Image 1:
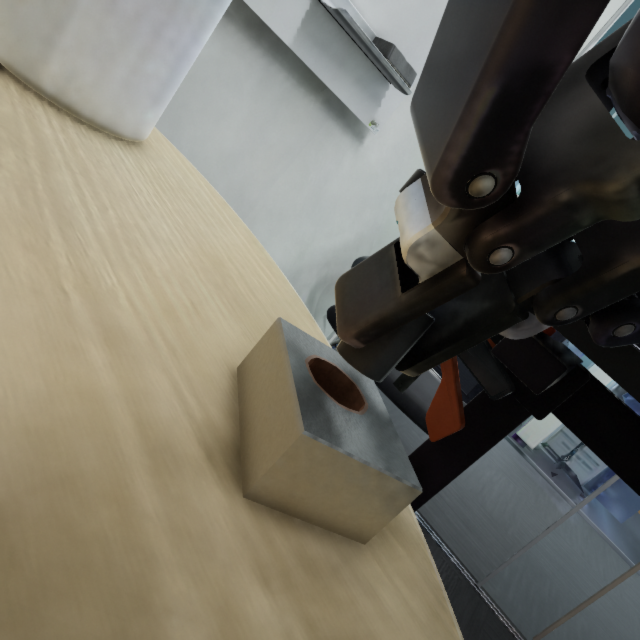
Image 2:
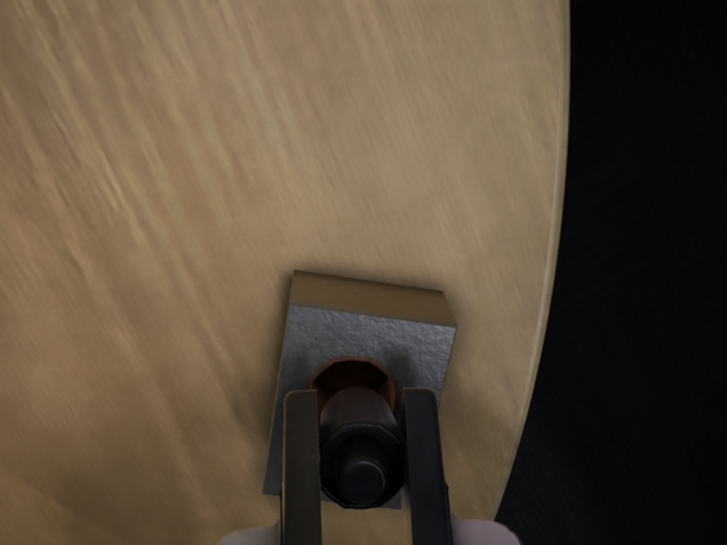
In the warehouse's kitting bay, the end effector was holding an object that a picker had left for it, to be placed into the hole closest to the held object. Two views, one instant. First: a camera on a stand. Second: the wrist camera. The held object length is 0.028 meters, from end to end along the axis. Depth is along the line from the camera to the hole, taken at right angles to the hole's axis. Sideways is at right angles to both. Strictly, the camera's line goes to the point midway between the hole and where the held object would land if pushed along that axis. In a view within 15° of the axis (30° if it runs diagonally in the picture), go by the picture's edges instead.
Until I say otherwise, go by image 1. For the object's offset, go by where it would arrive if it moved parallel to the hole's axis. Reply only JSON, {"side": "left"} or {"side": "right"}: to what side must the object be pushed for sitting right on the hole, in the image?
{"side": "left"}
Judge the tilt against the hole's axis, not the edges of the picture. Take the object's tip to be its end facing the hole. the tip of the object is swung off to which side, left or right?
right
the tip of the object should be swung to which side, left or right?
left
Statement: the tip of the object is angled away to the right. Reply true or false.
true
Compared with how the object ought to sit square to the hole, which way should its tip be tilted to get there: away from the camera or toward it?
Away from the camera
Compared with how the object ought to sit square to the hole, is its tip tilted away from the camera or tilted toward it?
Toward it
